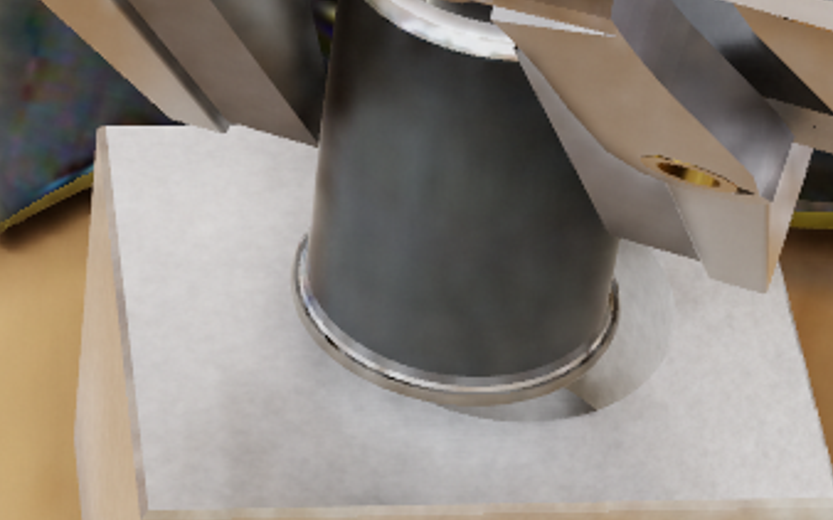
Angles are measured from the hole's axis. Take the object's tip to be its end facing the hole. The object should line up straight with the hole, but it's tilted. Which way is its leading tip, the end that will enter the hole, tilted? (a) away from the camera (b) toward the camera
b
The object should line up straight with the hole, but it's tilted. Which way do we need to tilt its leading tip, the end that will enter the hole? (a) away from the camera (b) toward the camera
a
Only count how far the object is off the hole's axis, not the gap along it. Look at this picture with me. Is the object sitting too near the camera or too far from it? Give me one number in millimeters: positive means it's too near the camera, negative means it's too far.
+3.1 mm
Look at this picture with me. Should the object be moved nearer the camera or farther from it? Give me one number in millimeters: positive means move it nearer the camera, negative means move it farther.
-3.1 mm
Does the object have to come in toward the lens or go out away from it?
out
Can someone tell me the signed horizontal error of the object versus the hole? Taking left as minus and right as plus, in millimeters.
-3.9 mm
